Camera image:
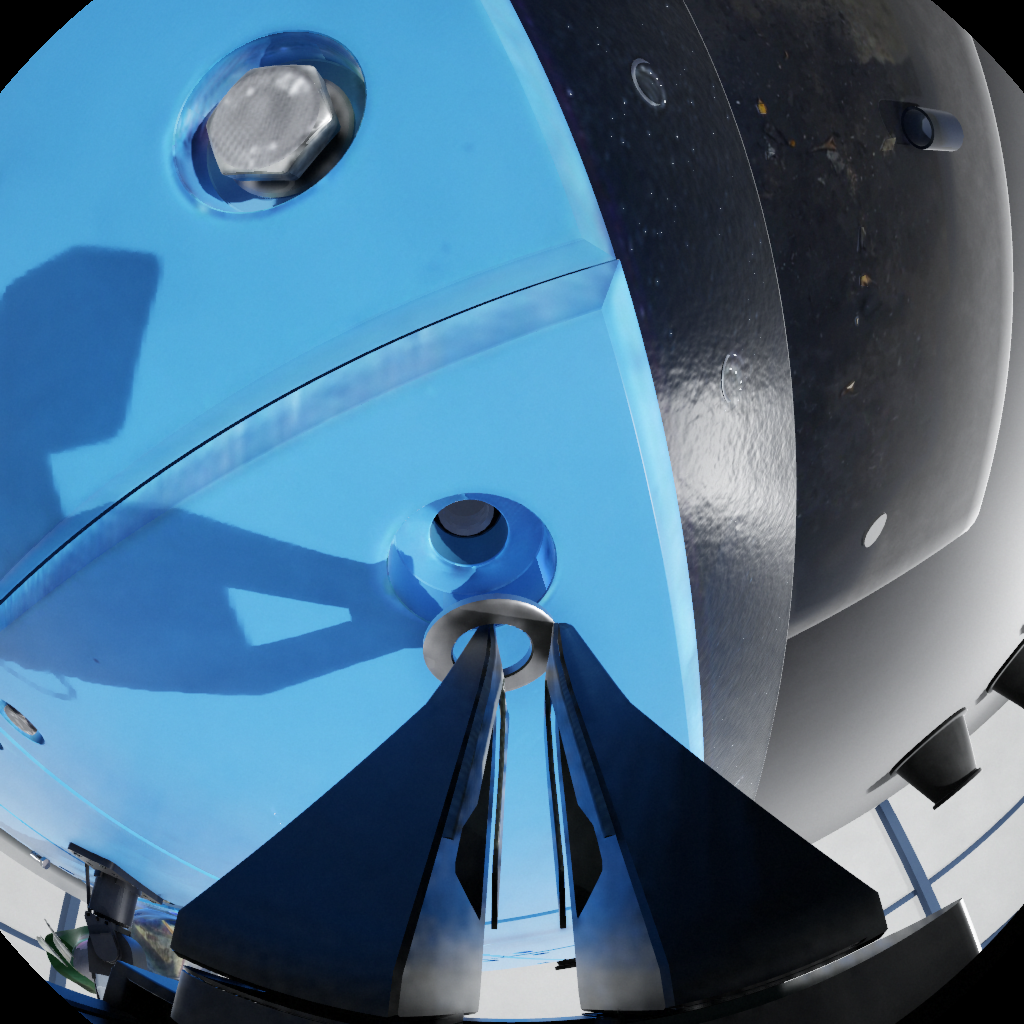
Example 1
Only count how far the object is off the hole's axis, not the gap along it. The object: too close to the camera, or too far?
Too far
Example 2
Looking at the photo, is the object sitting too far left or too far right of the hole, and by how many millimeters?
Too far right, 2.3 mm
